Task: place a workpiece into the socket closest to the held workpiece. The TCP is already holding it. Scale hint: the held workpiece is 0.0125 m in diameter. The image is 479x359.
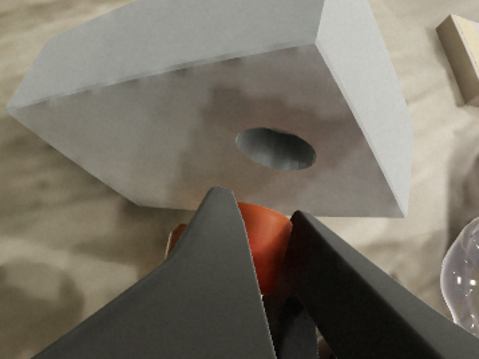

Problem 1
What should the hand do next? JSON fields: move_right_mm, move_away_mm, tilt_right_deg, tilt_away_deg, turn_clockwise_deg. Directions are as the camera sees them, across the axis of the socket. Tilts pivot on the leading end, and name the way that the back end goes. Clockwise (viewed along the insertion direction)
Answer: {"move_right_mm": 0.2, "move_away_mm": -2.6, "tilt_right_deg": 0, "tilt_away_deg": -5, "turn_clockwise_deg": 0}
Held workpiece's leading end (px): (258, 212)
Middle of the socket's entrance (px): (275, 150)
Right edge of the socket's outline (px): (316, 161)
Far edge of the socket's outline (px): (271, 167)
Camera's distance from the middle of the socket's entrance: 7.3 cm
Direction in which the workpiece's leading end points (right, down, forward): [0.25, -0.87, 0.42]
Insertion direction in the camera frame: [0.24, -0.83, 0.50]
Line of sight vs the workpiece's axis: 77 degrees
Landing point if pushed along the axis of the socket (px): (273, 156)
